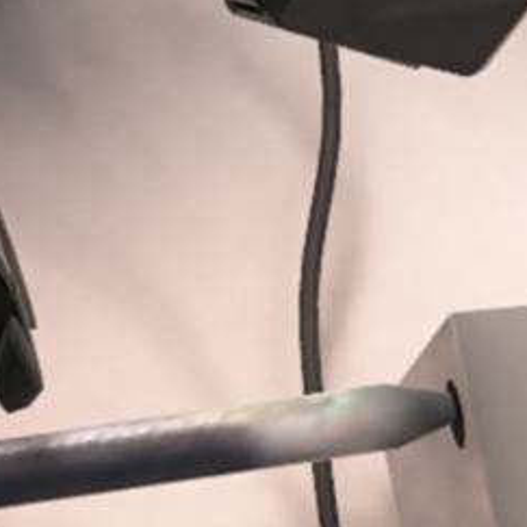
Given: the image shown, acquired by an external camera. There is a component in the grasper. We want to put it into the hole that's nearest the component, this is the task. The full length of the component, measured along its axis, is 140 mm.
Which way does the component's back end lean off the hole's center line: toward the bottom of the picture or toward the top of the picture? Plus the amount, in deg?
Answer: down, 2°
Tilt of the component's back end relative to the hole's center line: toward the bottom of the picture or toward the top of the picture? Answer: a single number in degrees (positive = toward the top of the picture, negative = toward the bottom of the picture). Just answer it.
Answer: -2
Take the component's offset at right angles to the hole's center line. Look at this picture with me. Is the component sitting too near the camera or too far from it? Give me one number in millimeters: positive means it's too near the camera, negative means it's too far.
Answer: +6 mm
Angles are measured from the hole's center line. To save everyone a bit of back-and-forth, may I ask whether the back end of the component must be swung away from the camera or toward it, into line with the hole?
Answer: Toward
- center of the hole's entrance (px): (455,414)
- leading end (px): (452,407)
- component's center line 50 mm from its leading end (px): (143,454)
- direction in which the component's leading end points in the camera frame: [0.97, -0.15, 0.18]
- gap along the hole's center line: 0.2 cm
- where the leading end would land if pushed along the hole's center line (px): (467,405)
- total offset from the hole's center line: 0.6 cm
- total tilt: 8°
